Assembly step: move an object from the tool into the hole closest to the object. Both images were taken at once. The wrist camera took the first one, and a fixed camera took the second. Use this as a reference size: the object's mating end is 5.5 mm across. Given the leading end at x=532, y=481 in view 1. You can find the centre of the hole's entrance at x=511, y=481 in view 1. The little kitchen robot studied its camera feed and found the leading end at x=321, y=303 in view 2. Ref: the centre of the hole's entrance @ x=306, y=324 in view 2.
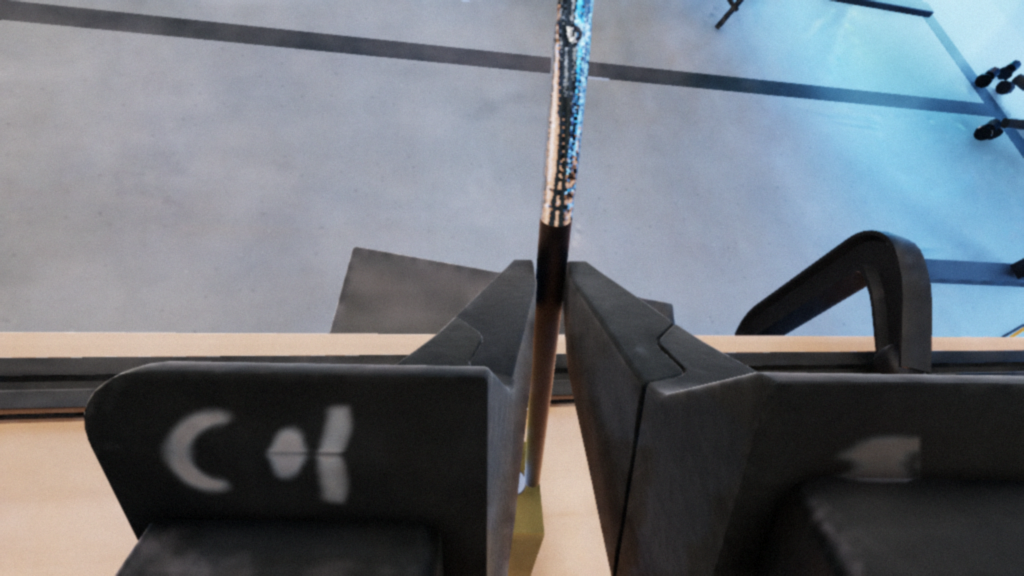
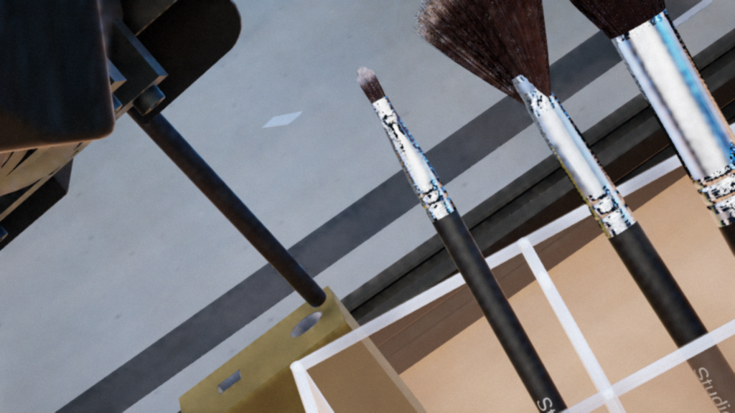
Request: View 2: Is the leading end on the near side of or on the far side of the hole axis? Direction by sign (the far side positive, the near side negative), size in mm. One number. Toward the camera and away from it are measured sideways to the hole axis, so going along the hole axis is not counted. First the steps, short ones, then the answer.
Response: View 2: leading end at x=321, y=303, hole at x=306, y=324
View 1: leading end at x=532, y=481, hole at x=511, y=481
Let g be the gap along the axis, d the offset away from view 2's camera, and s the offset to the right in view 2
s ≈ 6.1 mm
In view 2 it looks 1.7 mm out along the axis: 0.95 g + 0.31 d = 1.7
In view 1 it looks 1.3 mm out along the axis: 0.45 g + 0.85 d + 0.28 s = 1.3
Solving: g = 2.4 mm, d = -1.7 mm
Final answer: -1.7
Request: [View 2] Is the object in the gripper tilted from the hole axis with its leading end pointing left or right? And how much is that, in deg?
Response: 5° right
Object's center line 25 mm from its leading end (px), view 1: x=535, y=441
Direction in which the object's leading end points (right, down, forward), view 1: [-0.02, 0.72, 0.70]
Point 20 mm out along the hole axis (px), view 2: x=257, y=262
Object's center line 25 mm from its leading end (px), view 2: x=253, y=230
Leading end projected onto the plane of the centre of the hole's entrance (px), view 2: x=327, y=310
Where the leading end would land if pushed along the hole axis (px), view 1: x=531, y=485
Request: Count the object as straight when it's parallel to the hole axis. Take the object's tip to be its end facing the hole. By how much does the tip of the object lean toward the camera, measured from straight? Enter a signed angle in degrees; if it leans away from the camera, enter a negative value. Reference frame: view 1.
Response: -2°
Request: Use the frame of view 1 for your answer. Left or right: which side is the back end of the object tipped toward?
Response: Left
